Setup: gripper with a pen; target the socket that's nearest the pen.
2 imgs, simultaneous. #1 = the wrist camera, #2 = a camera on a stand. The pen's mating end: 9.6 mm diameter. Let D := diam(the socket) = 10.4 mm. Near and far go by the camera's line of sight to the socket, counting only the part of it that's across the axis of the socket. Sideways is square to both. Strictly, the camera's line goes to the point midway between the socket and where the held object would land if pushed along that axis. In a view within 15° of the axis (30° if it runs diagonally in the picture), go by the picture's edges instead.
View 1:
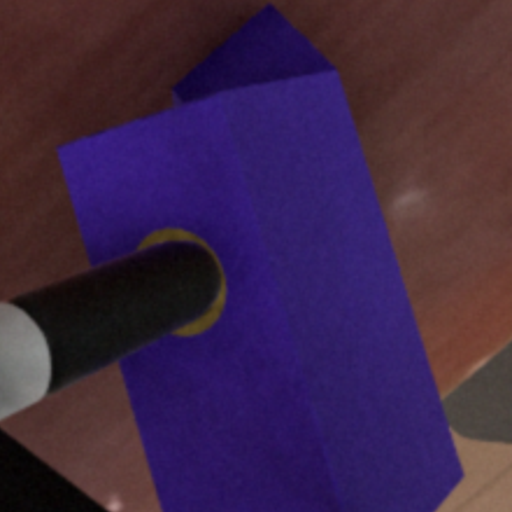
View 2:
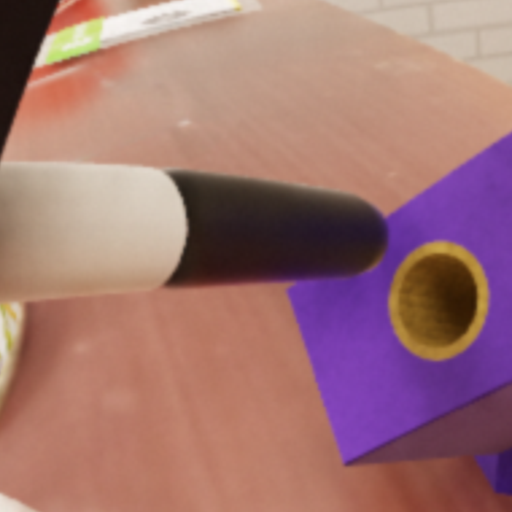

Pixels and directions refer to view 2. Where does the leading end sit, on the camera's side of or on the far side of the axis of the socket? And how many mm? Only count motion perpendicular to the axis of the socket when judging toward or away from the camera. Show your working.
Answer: View 2: leading end at (363, 236), socket at (436, 300)
View 1: leading end at (197, 272), socket at (176, 282)
Let g be the gap along the axis, d the offset away from view 2's camera, and s the offset downward in view 2
s ≈ -5.0 mm
In view 2 it looks 8.7 mm out along the axis: 0.58 g + 0.82 d + 0.04 s = 8.7
In view 1 it looks -2.5 mm out along the axis: 0.54 g - 0.63 d + 0.56 s = -2.5
Solving: g = 7.2 mm, d = 5.7 mm
=> Far side, 5.7 mm
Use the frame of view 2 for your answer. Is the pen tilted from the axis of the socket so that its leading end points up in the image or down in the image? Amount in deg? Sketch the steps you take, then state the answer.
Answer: Leading end at (363, 236)
30 mm back along its center line: (135, 229)
If it were straight, that would be at (114, 188)
The difference has a component of 38.3 px down in the image
At about 12.62 px/mm, that's 38.3 / 12.62 = 3.0 mm
Its rear end leans asin(3.0 / 30) = 6° that way, so its leading end points up in the image
=> Up, 6°
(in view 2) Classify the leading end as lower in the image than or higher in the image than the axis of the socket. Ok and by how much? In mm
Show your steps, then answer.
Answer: Leading end at (363, 236), socket at (436, 300)
Gap along the axis ≈ 7.2 mm
Pushed straight in, it lands at (405, 247)
Its miss has a component of 44.5 px up in the image
Scale that way ≈ 8.97 px/mm
Offset = 44.5 / 8.97 = 5.0 mm
=> Higher, 5.0 mm
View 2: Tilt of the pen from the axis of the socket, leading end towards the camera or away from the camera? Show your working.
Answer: Leading end at (363, 236)
30 mm back along its center line: (135, 229)
If it were straight, that would be at (114, 188)
The difference has a component of 23.1 px towards the camera
At about 6.77 px/mm, that's 23.1 / 6.77 = 3.4 mm
Its rear end leans asin(3.4 / 30) = 7° that way, so its leading end points away from the camera
=> Away
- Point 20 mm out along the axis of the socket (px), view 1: (84, 323)
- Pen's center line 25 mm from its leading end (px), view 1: (43, 340)
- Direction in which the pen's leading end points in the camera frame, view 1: [0.69, -0.17, 0.70]
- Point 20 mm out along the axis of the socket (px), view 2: (306, 277)
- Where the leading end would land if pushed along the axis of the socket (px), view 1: (227, 259)
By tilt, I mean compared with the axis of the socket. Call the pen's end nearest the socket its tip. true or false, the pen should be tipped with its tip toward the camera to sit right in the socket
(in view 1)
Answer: false
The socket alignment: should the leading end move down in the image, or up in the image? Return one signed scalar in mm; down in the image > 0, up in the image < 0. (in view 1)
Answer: 0.1
